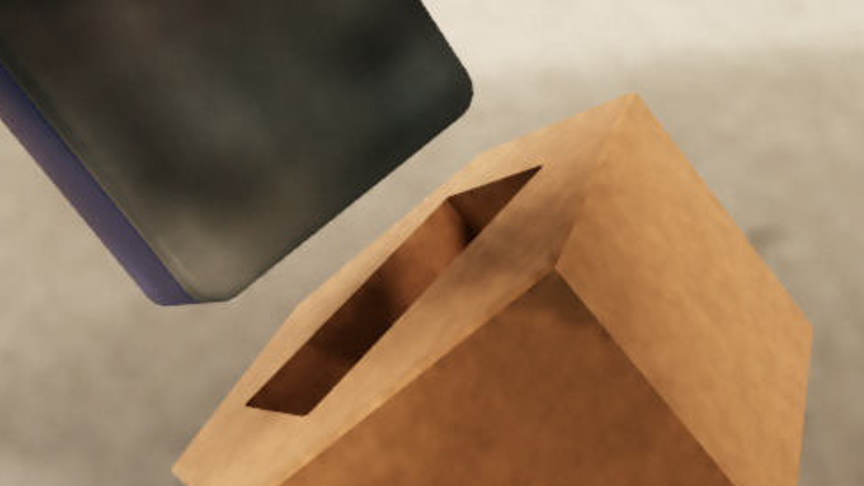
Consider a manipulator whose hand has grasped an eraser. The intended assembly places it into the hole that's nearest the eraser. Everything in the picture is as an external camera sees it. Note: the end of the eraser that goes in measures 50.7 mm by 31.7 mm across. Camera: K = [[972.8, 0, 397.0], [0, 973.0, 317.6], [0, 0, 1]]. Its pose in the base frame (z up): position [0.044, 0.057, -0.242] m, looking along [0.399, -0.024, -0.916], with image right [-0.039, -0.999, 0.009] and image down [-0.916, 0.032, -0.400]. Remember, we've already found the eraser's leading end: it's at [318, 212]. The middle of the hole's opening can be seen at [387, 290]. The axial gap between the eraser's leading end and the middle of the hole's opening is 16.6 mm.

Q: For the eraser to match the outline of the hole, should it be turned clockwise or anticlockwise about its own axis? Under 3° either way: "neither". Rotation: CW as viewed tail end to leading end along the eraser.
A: neither
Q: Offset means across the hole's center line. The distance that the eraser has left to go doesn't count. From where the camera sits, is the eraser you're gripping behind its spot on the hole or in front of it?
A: In front
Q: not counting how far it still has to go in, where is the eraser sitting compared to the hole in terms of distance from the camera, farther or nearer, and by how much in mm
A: nearer, 4 mm
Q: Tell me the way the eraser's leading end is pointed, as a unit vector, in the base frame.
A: [-0.64, -0.54, -0.55]
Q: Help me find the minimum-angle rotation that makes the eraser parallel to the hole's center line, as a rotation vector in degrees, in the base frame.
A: [-4, 0, 5]
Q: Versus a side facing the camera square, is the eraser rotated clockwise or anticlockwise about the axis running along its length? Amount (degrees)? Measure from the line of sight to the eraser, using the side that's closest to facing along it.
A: Anticlockwise, 21°
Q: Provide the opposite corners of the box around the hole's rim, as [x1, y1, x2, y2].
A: [243, 163, 545, 417]
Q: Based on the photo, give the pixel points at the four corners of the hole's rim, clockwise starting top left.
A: [447, 197], [545, 163], [305, 417], [243, 406]
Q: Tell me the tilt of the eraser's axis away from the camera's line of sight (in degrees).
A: 83°
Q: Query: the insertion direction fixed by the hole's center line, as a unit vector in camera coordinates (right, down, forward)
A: [0.65, 0.72, 0.25]
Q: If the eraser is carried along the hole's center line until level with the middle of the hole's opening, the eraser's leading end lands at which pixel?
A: [391, 294]
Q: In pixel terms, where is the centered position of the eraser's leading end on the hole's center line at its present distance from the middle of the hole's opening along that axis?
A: [315, 210]
